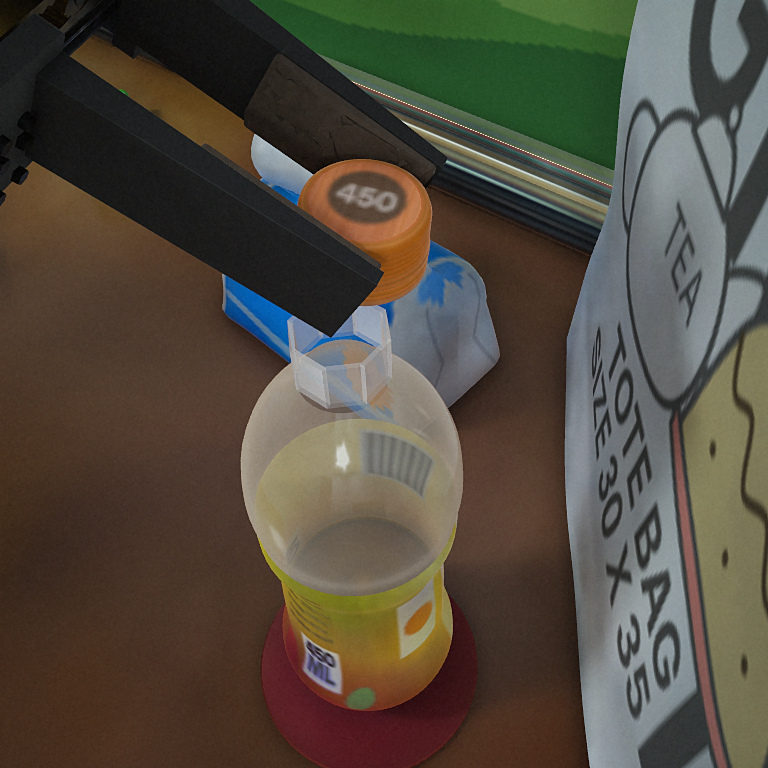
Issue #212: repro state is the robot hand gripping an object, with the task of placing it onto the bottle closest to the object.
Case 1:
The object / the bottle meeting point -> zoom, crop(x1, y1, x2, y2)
crop(240, 120, 510, 390)
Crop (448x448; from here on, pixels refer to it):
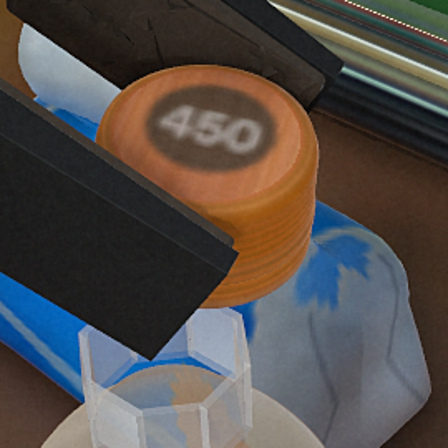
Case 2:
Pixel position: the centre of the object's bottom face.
[202, 228]
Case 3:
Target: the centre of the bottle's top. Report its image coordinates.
[163, 348]
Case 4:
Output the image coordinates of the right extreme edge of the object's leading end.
[309, 226]
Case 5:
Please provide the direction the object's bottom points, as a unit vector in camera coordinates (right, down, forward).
[-0.06, 0.57, 0.82]
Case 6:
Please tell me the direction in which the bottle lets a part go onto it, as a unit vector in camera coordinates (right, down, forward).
[0.02, 0.61, 0.79]
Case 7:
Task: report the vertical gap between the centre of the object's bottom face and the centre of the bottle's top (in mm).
11.3
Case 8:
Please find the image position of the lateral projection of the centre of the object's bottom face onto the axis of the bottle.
[158, 296]
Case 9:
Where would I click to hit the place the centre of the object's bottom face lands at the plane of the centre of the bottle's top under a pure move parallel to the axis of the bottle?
[206, 282]
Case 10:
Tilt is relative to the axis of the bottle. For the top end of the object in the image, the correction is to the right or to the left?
left
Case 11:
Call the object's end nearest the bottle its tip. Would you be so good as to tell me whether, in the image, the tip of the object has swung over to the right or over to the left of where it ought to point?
It has swung 4.5° over to the left.
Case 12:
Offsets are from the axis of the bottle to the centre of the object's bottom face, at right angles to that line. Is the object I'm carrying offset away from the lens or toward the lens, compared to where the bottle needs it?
It's offset away from the lens.
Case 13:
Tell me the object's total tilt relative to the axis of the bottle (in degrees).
5.6
